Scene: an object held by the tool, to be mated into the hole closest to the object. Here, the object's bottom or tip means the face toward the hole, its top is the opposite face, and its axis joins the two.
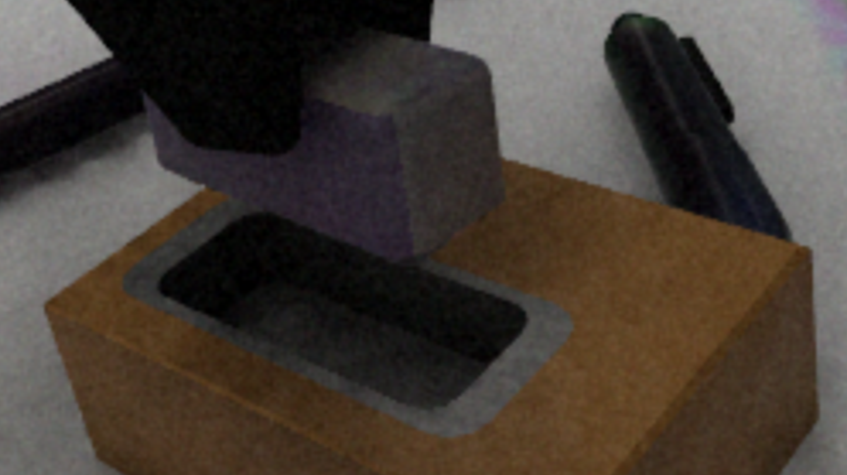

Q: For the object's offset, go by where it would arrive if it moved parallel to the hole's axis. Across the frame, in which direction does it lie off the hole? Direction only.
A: right
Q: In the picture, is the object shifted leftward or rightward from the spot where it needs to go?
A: It's shifted rightward.
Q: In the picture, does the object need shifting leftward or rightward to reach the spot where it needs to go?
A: It needs shifting leftward.
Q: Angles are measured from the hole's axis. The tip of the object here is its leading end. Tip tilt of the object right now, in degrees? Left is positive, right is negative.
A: +2.9°
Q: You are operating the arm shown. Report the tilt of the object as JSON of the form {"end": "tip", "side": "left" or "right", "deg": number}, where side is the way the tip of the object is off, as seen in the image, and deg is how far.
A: {"end": "tip", "side": "left", "deg": 2.9}
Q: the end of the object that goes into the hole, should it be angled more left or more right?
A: right
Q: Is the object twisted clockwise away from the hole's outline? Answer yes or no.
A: Yes
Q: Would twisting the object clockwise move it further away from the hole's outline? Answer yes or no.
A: Yes
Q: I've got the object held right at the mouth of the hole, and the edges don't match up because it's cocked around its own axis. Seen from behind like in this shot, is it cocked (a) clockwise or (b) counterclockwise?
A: a
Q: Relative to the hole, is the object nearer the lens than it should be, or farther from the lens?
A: Farther
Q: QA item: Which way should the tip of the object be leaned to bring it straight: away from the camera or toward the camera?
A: The tip should be leaned 5.3° away from the camera.
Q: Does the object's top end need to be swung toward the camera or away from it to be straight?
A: The top end needs to be swung toward the camera.
